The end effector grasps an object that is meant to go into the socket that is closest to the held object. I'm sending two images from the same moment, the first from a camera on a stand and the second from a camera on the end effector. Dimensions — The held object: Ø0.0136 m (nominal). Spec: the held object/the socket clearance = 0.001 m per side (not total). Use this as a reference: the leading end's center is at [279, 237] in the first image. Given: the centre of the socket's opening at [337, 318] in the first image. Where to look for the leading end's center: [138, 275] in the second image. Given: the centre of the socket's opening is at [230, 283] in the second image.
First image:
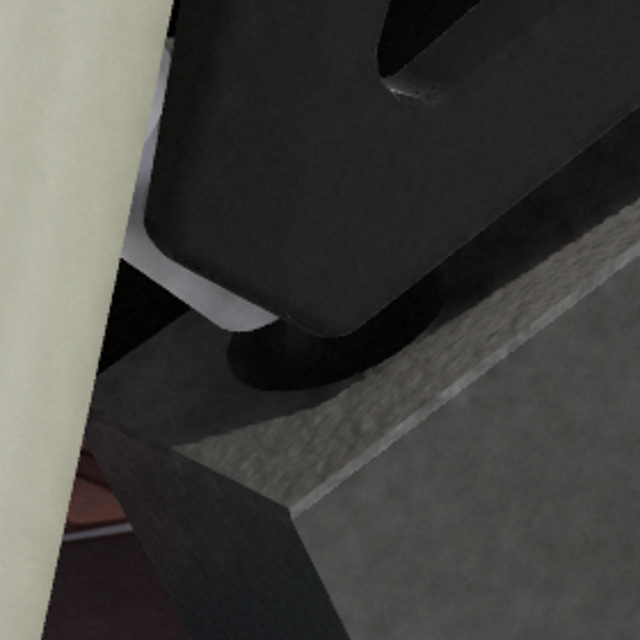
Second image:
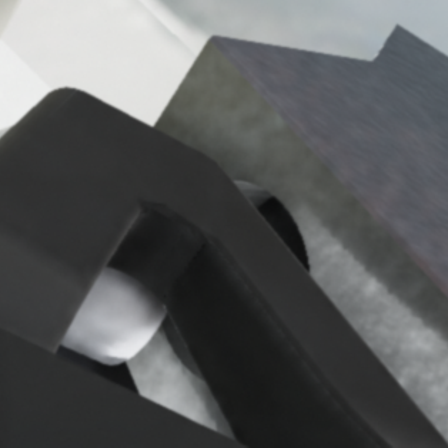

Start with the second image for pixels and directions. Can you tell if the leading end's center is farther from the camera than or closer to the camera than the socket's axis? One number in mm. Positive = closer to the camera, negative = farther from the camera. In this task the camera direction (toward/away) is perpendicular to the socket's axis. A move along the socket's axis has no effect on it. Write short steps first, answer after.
The second image: leading end at [138, 275], socket at [230, 283]
The first image: leading end at [279, 237], socket at [337, 318]
Let g be the gap along the axis, d the offset away from the second image's camera, and s the offset downward in the second image
s ≈ -0.4 mm
In the second image it looks 6.6 mm out along the axis: 0.66 g + 0.75 d = 6.6
In the first image it looks 6.1 mm out along the axis: 0.88 g - 0.43 d - 0.2 s = 6.1
Solving: g = 7.8 mm, d = 1.9 mm
So: -1.9

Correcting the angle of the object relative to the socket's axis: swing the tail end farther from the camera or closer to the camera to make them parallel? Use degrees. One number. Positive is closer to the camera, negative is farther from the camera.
19

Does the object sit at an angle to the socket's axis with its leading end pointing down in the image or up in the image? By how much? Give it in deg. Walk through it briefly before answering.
Leading end at [138, 275]
10 mm back along its center line: [21, 225]
If it were straight, that would be at [38, 273]
The difference has a component of 47.6 px up in the image
At about 14.43 px/mm, that's 47.6 / 14.43 = 3.3 mm
Its tail end leans asin(3.3 / 10) = 19° that way, so its leading end points down in the image
So: down, 19°
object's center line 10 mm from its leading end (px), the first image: [162, 155]
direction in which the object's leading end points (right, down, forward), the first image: [0.62, 0.47, 0.63]
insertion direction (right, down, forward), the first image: [0.31, 0.79, 0.52]
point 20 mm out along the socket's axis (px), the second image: [34, 278]
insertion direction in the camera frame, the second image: [0.73, 0.16, 0.67]
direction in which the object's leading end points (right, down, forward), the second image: [0.85, 0.43, 0.31]
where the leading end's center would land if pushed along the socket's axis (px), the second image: [210, 277]
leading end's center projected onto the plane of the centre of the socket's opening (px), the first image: [325, 337]
